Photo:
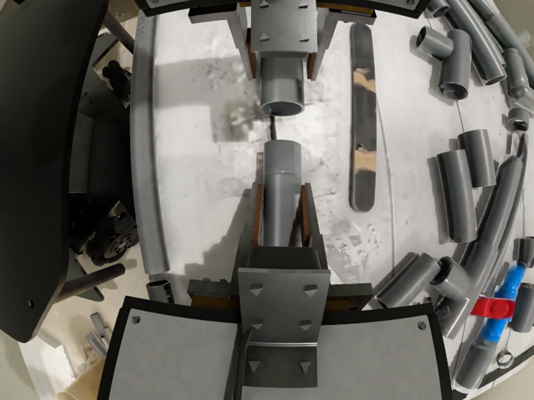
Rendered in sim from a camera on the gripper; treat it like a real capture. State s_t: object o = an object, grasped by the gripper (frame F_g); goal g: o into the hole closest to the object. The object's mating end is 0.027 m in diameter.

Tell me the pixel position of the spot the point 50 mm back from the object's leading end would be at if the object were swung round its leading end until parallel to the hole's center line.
(282, 215)
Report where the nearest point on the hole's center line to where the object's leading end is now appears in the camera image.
(282, 144)
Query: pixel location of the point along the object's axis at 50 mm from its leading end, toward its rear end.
(280, 215)
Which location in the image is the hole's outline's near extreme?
(282, 100)
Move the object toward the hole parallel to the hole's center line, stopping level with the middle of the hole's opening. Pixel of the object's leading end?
(282, 109)
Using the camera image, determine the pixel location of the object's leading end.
(282, 145)
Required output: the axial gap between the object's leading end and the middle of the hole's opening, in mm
27.7 mm
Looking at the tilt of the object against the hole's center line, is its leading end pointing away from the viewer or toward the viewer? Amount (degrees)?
away, 5°
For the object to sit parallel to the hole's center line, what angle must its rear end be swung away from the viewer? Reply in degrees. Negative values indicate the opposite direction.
5
